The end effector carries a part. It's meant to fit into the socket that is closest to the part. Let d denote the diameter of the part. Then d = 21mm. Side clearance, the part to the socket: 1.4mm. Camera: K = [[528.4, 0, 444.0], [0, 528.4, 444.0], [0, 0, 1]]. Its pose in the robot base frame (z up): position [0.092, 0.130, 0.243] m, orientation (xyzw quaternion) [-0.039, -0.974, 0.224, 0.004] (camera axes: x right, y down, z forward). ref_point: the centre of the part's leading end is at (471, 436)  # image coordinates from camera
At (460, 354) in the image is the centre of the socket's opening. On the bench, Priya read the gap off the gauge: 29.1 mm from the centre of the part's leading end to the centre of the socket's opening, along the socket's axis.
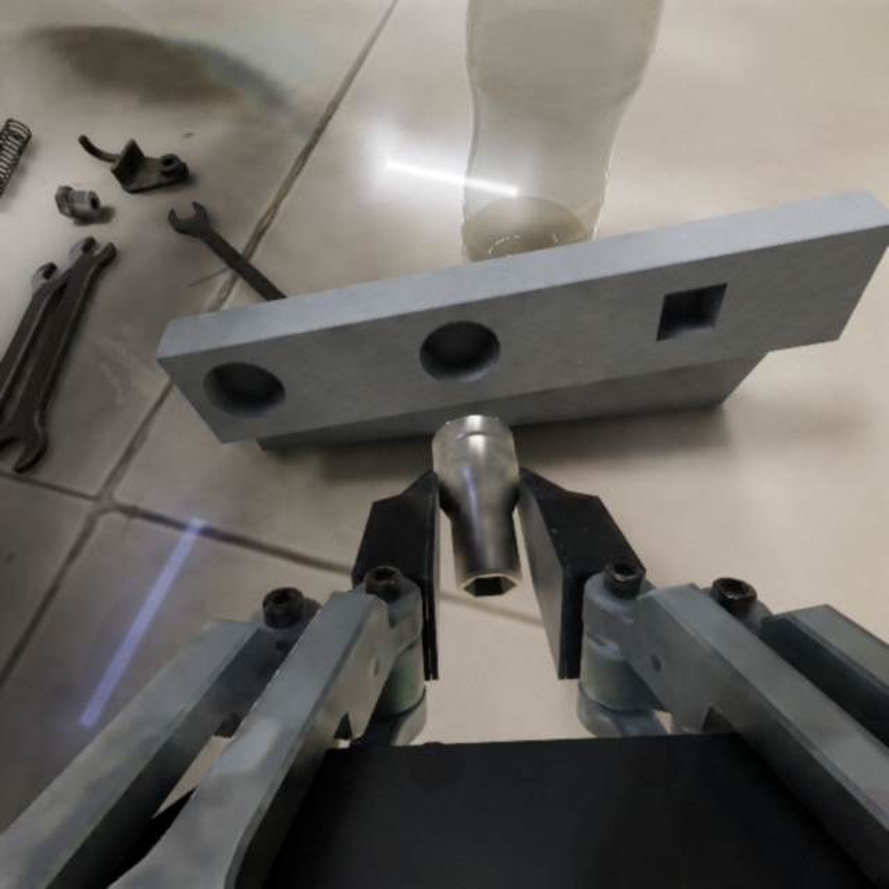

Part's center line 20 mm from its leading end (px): (479, 500)
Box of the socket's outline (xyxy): [419, 321, 500, 383]
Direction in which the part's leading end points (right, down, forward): [-0.06, -0.79, 0.61]
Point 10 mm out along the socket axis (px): (463, 377)
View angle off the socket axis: 41°
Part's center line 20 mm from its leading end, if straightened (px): (480, 499)

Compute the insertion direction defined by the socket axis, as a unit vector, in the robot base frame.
[0.00, -0.97, -0.23]

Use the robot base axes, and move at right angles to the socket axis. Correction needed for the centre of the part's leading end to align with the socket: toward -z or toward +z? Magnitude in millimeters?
+z, 3 mm

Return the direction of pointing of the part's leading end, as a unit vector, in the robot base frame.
[-0.01, -0.98, -0.21]

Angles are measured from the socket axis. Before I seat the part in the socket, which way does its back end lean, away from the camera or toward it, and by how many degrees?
Away from the camera, by 2 degrees.

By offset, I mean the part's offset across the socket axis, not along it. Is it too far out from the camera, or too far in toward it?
Too far out from the camera, 3 mm.

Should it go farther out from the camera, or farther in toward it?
Farther in toward the camera, 3 mm.

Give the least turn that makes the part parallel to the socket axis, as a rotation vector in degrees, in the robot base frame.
[2, 0, 1]
